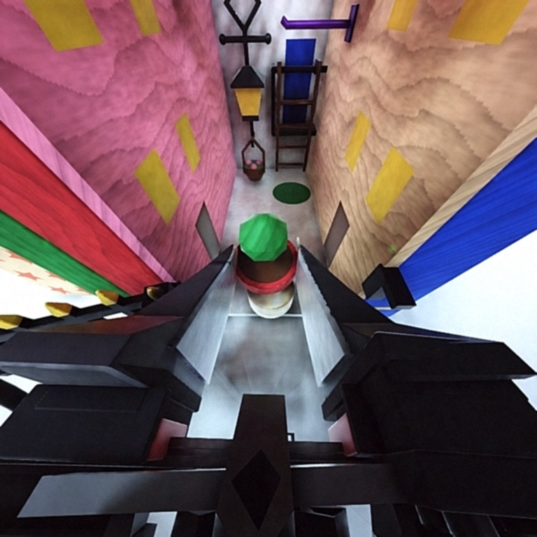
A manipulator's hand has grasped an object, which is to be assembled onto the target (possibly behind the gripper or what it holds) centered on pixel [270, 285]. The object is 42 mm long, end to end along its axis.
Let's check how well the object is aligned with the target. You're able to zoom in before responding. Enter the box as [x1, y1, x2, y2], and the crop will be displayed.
[190, 170, 350, 330]
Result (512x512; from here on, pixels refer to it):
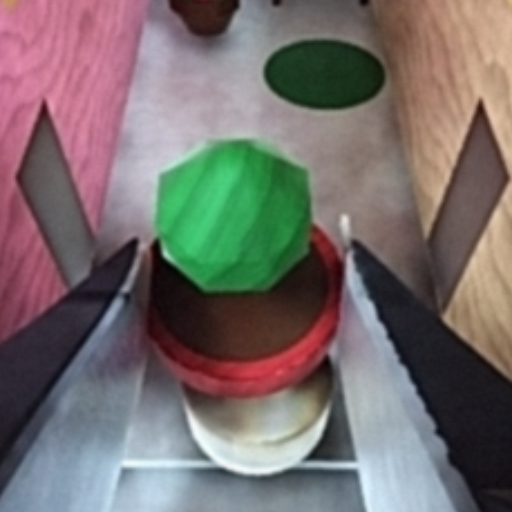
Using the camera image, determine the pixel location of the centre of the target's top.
(257, 369)
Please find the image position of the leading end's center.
(242, 306)
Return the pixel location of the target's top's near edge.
(259, 442)
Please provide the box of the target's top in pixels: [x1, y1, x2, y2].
[182, 307, 332, 441]
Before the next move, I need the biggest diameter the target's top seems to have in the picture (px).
151
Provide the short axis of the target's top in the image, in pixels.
134
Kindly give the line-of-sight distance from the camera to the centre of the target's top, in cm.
10.8 cm
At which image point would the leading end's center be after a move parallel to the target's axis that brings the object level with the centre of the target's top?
(243, 320)
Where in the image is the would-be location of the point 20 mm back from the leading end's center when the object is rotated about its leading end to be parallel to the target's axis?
(240, 238)
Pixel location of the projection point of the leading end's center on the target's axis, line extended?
(257, 356)
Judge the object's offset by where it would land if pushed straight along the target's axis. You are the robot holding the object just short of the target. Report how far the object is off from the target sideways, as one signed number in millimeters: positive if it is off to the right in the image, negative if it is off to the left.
-2.6 mm
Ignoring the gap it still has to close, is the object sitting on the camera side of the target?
No
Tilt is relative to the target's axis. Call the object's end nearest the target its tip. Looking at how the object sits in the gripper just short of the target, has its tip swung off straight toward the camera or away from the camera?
Its tip has swung 7° away from the camera.
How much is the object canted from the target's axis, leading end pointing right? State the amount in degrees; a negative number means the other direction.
1
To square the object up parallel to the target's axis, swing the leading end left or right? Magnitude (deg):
1 degree left
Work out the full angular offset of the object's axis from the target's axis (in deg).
8
